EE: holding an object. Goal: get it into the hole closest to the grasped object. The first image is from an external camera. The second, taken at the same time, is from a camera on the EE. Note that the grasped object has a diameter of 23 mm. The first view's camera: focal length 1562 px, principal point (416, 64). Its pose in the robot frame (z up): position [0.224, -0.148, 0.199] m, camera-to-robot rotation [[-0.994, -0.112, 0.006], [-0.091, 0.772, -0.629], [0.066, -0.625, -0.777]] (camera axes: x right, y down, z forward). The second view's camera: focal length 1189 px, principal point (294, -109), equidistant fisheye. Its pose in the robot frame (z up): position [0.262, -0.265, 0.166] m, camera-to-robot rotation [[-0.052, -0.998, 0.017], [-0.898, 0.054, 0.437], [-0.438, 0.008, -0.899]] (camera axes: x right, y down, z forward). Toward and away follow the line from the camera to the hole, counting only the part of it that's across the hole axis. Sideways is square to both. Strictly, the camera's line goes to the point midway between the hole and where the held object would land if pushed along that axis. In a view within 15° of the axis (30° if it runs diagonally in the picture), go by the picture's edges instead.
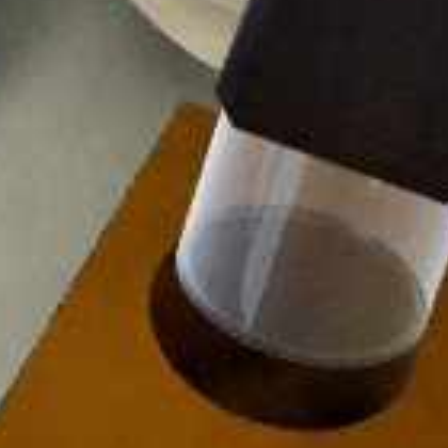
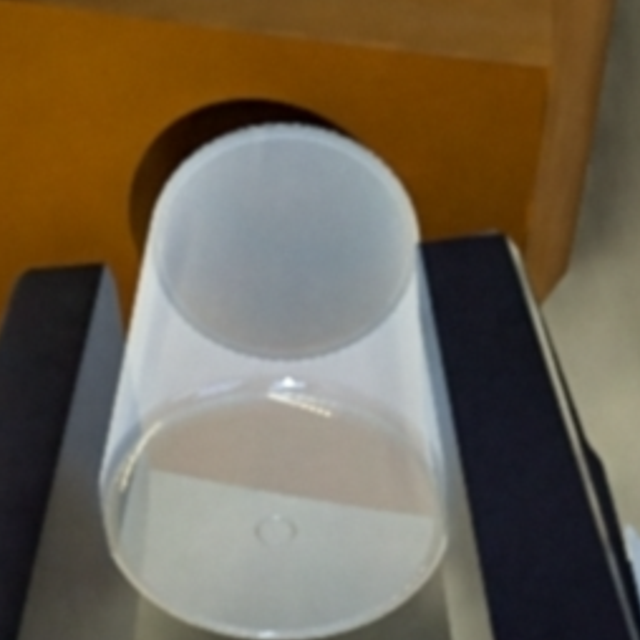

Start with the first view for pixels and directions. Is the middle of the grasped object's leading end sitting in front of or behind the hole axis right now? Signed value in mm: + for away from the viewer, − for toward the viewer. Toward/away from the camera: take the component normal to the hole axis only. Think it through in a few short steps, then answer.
The first view: leading end at (303, 281), hole at (287, 316)
The second view: leading end at (284, 248), hole at (262, 229)
Let g be the gap along the axis, d the offset away from the first view's camera, and s the offset to the right in the first view
s ≈ 0.3 mm
In the first view it looks 3.3 mm out along the axis: 0.69 g + 0.73 d = 3.3
In the second view it looks 2.4 mm across the axis (right is positive): 0.92 d + 0.39 s = 2.4
Solving: g = 2.2 mm, d = 2.5 mm
Answer: 2.5
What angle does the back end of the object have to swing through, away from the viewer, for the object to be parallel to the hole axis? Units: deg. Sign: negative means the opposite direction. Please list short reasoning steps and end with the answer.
If it were straight, the object would be seen about 45° from end-on
It's seen about 56° from end-on
Its back end leans 56 - 45 = 11° away from the viewer, so its leading end points toward the viewer
Answer: -11
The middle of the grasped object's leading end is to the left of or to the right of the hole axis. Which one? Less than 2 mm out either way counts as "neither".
neither
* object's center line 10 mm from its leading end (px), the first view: (334, 189)
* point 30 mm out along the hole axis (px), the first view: (375, 60)
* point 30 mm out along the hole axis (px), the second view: (161, 428)
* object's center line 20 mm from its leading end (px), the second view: (280, 376)
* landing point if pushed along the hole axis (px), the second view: (289, 235)
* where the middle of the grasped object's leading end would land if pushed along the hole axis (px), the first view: (297, 298)
